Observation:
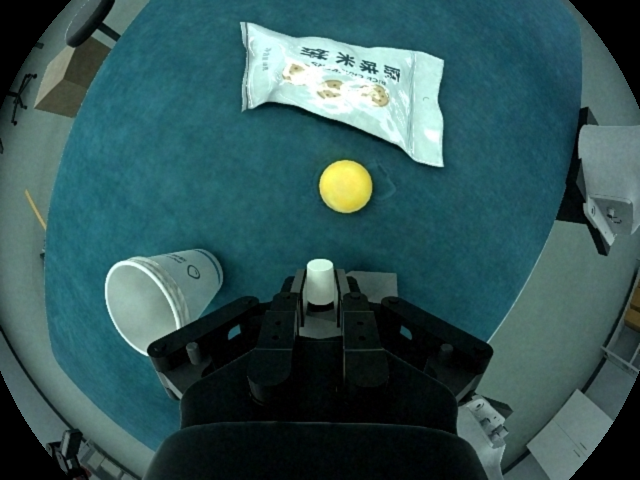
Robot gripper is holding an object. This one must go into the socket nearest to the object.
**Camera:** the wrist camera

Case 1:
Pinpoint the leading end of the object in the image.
[320, 296]

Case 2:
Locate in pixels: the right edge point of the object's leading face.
[334, 295]

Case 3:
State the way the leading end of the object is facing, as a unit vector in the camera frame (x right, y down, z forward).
[0.01, 0.92, 0.38]

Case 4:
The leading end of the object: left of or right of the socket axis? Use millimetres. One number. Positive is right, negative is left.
-0.3

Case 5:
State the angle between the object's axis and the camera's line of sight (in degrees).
54°

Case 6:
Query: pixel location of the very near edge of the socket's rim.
[323, 311]

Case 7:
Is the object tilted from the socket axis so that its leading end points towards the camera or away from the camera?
away

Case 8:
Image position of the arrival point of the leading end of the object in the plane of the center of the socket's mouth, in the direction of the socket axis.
[321, 304]

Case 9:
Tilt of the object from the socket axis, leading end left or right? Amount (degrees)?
left, 6°

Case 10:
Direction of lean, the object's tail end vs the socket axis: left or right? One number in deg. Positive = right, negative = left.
6

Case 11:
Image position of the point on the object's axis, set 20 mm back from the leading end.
[320, 270]

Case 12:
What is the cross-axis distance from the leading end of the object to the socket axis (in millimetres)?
0.3 mm
